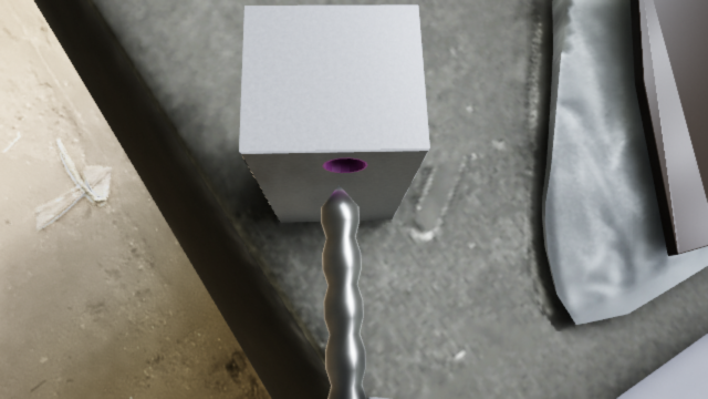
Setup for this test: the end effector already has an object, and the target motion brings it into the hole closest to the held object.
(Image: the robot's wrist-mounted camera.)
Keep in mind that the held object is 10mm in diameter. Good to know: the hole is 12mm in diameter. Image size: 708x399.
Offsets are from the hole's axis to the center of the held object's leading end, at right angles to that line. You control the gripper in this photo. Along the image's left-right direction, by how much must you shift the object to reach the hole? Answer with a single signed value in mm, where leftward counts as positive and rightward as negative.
-1.8 mm
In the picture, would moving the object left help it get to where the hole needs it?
No
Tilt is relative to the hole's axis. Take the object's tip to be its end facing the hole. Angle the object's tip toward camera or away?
away
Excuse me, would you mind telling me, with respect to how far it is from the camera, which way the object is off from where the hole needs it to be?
Too near the camera
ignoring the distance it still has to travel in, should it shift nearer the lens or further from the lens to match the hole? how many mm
further from the lens, 7.2 mm
